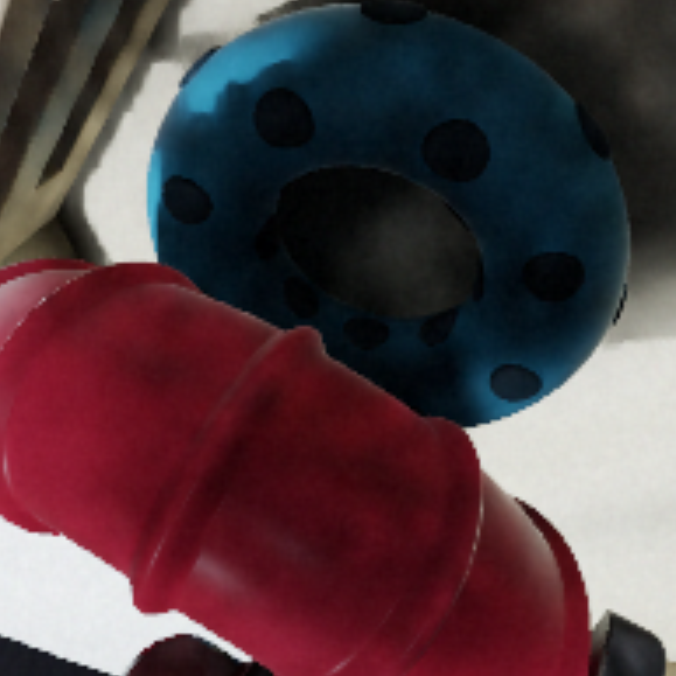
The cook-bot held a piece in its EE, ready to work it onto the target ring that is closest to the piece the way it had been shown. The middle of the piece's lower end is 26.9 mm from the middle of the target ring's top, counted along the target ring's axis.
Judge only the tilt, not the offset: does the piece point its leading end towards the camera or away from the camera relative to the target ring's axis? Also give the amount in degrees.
17° towards
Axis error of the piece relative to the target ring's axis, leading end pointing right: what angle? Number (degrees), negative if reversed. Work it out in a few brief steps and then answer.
Leading end at (300, 432)
20 mm back along its center line: (227, 556)
If it were straight, that would be at (249, 556)
The difference has a component of 21.4 px left
At about 7.33 px/mm, that's 21.4 / 7.33 = 2.9 mm
Its tail end leans asin(2.9 / 20) = 8° that way, so its leading end points right
=> 8
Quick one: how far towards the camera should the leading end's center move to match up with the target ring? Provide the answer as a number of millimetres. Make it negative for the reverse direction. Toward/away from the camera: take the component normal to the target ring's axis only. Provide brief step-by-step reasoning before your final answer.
Leading end at (300, 432), target ring at (354, 300)
Gap along the axis ≈ 26.9 mm
Pushed straight on, it lands at (347, 318)
Its miss has a component of 19.5 px away from the camera
Scale that way ≈ 3.71 px/mm
Offset = 19.5 / 3.71 = 5.3 mm
=> 5.3
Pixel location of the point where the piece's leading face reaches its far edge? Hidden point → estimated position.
(288, 485)
